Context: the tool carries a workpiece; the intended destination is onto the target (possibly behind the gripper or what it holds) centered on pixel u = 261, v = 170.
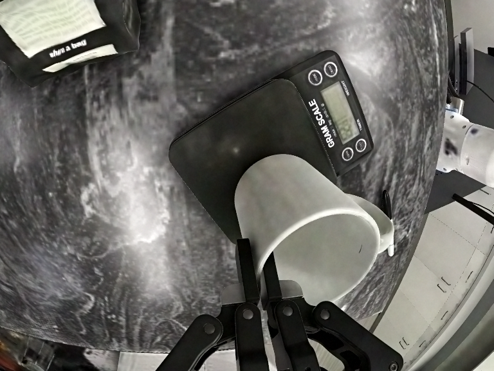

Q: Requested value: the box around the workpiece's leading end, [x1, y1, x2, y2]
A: [234, 153, 318, 232]
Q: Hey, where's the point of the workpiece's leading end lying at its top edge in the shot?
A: (280, 153)
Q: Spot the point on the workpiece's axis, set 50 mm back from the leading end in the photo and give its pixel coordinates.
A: (297, 226)
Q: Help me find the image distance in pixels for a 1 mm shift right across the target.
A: 1.1
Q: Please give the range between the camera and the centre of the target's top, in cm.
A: 21.8 cm
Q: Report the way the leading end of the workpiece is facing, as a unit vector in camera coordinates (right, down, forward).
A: [-0.17, -0.41, 0.90]
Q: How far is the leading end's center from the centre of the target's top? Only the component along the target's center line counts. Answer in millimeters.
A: 13 mm
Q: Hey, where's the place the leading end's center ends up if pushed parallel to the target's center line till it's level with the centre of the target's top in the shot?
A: (274, 190)
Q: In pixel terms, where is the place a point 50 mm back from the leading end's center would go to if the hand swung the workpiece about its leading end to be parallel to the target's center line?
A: (297, 225)
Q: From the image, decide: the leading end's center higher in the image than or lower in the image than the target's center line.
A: Lower
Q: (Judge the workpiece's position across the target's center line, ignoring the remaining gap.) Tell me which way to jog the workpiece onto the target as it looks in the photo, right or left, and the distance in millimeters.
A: Left, 13 millimeters
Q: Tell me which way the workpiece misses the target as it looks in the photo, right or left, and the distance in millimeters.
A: Right, 13 millimeters
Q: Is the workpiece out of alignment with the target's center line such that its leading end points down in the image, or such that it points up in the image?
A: Up
